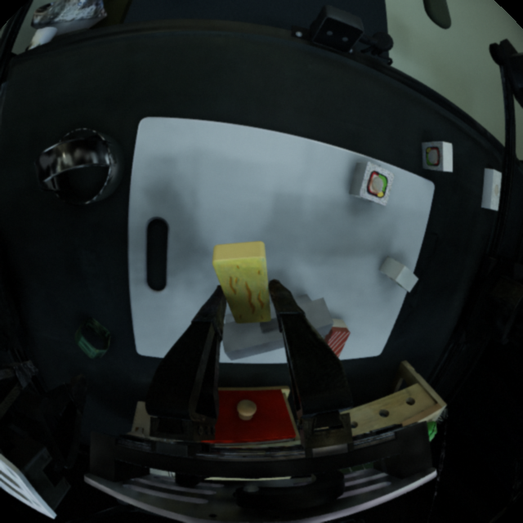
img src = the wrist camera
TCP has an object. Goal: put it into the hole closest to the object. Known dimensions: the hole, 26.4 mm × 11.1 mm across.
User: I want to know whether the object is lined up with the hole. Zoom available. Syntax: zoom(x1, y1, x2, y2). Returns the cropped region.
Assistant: zoom(200, 230, 340, 370)
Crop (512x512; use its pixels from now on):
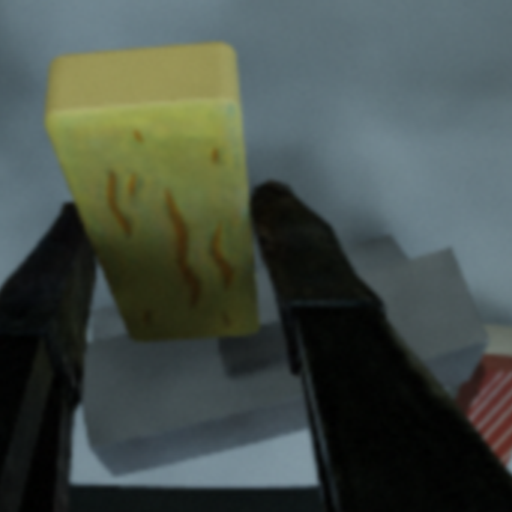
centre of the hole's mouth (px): (275, 343)
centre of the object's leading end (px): (194, 316)
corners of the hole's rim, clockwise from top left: (215, 336), (322, 308), (336, 349), (226, 378)
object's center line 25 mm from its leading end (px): (180, 259)
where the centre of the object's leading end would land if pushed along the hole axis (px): (208, 370)
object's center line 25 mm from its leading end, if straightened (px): (180, 260)

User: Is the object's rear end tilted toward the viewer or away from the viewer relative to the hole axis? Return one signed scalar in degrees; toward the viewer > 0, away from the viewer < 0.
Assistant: -1

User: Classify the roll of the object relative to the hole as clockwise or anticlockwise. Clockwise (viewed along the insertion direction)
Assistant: clockwise

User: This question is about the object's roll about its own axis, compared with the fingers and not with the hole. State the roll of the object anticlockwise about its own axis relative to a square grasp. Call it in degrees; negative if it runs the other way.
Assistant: 1

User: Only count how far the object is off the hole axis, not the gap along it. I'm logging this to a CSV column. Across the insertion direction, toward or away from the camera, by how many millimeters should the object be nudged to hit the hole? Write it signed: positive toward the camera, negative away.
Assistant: -4

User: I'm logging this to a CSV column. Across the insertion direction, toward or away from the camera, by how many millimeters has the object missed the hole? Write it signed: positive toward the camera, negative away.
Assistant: 4
